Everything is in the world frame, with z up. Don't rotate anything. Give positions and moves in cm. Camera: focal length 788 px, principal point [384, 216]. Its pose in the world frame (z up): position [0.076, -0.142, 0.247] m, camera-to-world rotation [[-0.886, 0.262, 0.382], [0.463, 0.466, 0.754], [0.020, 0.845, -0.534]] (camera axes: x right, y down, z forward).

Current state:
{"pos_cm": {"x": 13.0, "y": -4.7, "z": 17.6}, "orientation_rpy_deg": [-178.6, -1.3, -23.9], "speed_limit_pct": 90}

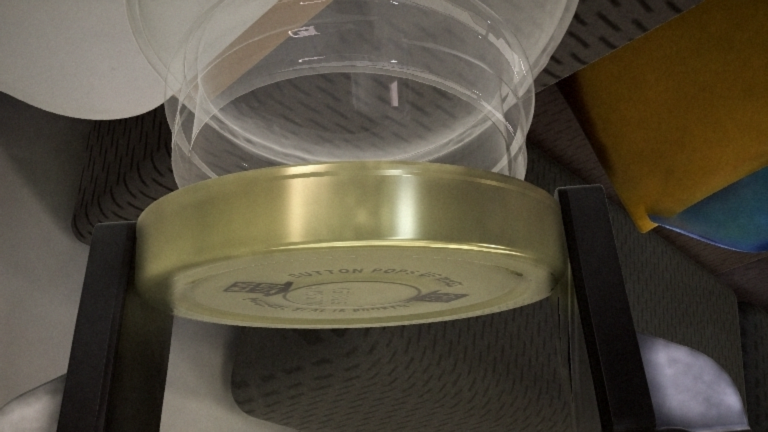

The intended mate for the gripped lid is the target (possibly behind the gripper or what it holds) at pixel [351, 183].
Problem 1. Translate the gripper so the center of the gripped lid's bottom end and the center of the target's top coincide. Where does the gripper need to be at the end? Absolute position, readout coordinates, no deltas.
{"x": 13.0, "y": -4.7, "z": 16.6}
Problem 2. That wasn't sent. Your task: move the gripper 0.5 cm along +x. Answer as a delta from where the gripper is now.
{"x": 0.5, "y": 0.0, "z": 0.0}
